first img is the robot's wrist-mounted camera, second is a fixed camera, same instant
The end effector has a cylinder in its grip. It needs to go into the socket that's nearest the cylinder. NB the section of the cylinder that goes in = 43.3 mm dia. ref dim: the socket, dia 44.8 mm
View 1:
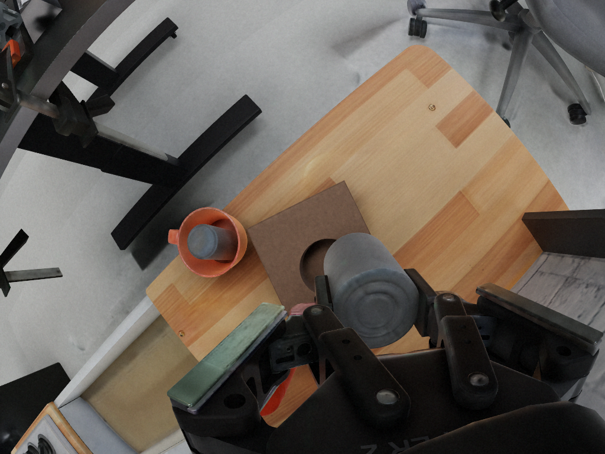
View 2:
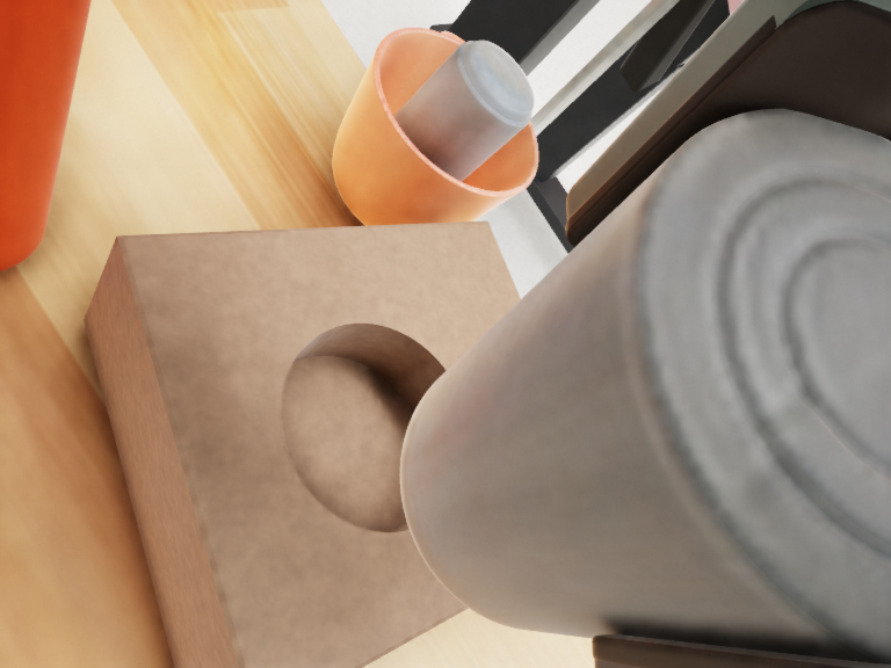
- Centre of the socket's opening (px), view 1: (328, 267)
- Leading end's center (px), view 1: (356, 264)
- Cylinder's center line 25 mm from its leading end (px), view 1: (363, 280)
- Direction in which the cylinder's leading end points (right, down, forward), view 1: [0.01, -0.25, 0.97]
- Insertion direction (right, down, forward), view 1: [0.13, 0.02, 0.99]
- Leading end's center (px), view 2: (532, 479)
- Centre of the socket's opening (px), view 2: (383, 421)
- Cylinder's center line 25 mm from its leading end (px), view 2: (621, 448)
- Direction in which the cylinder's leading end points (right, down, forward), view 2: [-0.32, 0.35, 0.88]
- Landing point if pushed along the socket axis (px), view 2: (406, 523)
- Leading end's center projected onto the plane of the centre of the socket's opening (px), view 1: (354, 259)

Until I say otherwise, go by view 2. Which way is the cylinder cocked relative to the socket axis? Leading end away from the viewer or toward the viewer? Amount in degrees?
Away, 16.6°

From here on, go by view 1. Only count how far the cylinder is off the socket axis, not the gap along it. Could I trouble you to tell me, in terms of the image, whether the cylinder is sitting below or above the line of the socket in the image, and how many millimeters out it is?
Above, 6.3 mm

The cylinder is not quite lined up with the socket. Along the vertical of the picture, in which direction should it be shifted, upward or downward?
Downward
